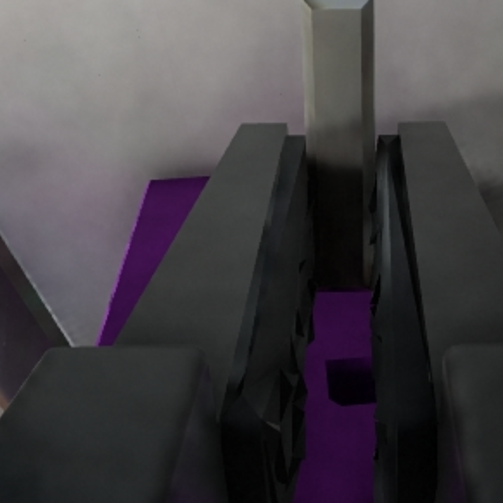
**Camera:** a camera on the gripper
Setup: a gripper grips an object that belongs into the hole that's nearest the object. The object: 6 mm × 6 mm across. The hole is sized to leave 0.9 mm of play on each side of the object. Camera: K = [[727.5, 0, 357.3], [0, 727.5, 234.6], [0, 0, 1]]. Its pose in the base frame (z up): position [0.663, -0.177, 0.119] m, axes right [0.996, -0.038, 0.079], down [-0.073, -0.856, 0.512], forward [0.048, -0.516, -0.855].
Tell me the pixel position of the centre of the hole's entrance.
(361, 379)
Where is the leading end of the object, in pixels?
(344, 283)
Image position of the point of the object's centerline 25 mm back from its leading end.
(338, 15)
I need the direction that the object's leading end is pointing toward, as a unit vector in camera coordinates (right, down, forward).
[0.01, 0.93, 0.35]
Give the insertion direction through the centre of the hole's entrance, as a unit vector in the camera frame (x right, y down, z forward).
[0.02, 0.86, 0.52]
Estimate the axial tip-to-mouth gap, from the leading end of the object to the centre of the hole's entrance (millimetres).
17 mm
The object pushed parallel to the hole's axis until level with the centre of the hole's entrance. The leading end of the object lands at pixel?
(349, 409)
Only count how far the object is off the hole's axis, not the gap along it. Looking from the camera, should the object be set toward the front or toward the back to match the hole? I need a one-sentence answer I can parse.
It should be set toward the back.
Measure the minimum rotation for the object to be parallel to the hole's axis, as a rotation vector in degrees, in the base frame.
[10, 0, 1]
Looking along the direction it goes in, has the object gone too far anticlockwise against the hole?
No
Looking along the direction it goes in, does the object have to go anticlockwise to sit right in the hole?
Yes
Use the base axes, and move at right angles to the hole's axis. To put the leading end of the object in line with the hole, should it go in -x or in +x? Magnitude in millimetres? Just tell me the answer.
+x, 2 mm
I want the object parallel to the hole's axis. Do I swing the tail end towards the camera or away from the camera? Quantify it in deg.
towards, 10.2 degrees
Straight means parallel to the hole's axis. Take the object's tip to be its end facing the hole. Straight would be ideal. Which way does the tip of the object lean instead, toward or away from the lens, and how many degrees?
Toward the lens, 10.2°
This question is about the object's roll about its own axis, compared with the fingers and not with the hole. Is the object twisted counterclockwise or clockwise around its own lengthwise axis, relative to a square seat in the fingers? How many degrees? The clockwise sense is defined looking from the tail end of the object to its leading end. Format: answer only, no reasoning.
clockwise, 2.4 degrees
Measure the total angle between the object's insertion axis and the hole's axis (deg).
10.3 degrees
